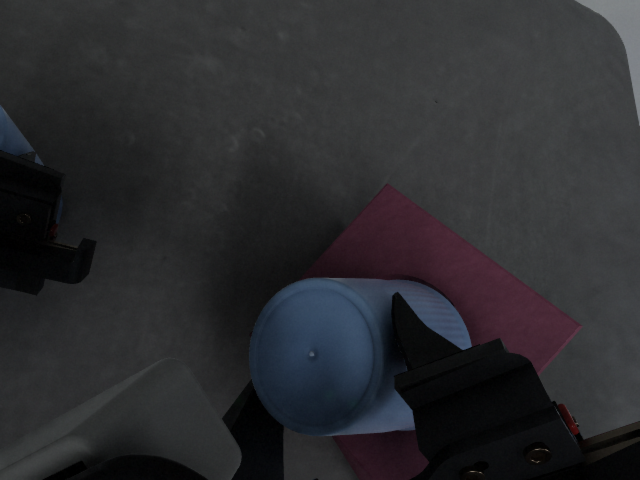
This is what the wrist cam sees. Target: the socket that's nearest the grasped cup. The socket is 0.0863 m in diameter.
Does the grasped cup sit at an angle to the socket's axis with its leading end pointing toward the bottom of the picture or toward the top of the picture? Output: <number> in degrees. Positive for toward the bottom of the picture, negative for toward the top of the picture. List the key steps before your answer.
Leading end at (397, 352)
50 mm back along its center line: (366, 352)
If it were straight, that would be at (379, 342)
The difference has a component of 9.9 px toward the bottom of the picture
At about 2.12 px/mm, that's 9.9 / 2.12 = 4.7 mm
Its rear end leans asin(4.7 / 50) = 5° that way, so its leading end points toward the top of the picture
So: -5

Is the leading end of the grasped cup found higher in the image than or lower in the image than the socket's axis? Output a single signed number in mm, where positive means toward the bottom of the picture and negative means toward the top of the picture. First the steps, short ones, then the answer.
Leading end at (397, 352), socket at (392, 343)
Gap along the axis ≈ 7.1 mm
Pushed straight in, it lands at (399, 353)
Its miss has a component of 9.6 px toward the bottom of the picture
Scale that way ≈ 1.71 px/mm
Offset = 9.6 / 1.71 = 5.6 mm
So: 5.6

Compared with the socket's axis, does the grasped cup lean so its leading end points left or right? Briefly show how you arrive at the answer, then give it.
Leading end at (397, 352)
50 mm back along its center line: (366, 352)
If it were straight, that would be at (379, 342)
The difference has a component of 13.8 px left
At about 2.04 px/mm, that's 13.8 / 2.04 = 6.8 mm
Its rear end leans asin(6.8 / 50) = 8° that way, so its leading end points right
So: right

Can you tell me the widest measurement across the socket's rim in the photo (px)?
147

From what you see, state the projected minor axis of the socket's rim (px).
142

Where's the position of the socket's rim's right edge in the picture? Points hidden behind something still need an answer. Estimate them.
(467, 340)
